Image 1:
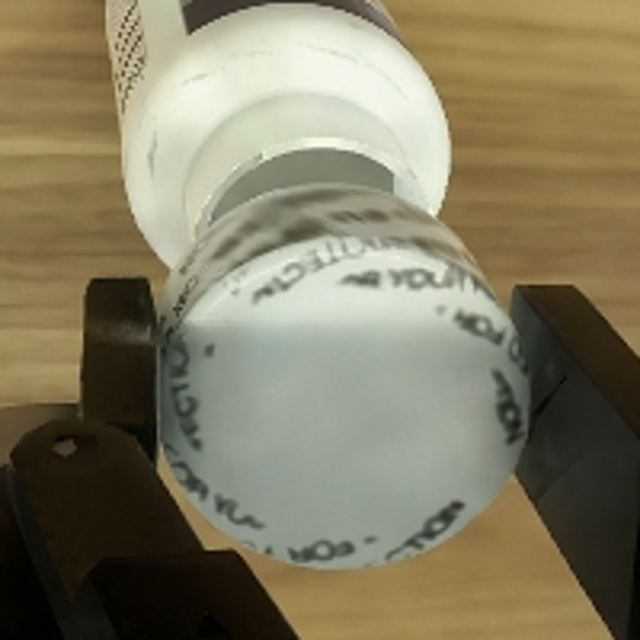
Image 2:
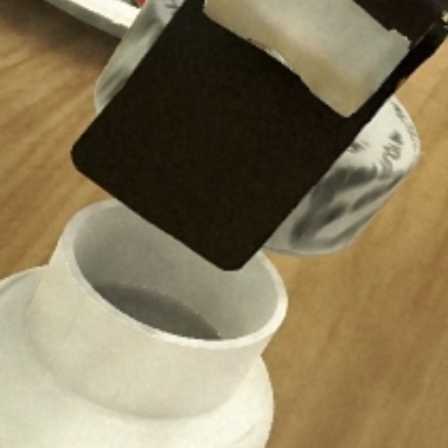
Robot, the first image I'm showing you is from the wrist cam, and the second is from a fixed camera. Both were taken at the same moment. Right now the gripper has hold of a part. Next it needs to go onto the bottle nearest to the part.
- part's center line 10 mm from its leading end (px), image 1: [336, 378]
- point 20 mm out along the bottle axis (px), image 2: [245, 154]
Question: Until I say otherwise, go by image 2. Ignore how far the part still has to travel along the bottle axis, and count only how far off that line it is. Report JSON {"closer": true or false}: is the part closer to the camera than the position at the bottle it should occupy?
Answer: {"closer": false}
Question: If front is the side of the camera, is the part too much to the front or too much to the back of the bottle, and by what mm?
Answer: Too much to the back, 2.2 mm.
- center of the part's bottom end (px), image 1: [321, 332]
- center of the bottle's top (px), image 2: [182, 268]
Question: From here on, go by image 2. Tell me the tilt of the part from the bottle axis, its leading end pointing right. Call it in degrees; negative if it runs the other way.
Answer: -6
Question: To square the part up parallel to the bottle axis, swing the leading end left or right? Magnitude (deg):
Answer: 6 deg right
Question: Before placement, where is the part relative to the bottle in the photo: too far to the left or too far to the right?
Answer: It's too far to the left.
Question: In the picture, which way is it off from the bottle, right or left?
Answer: left
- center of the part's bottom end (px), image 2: [233, 163]
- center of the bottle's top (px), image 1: [314, 246]
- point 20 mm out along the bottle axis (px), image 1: [346, 340]
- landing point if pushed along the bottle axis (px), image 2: [180, 257]
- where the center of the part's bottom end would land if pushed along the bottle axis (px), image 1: [297, 253]
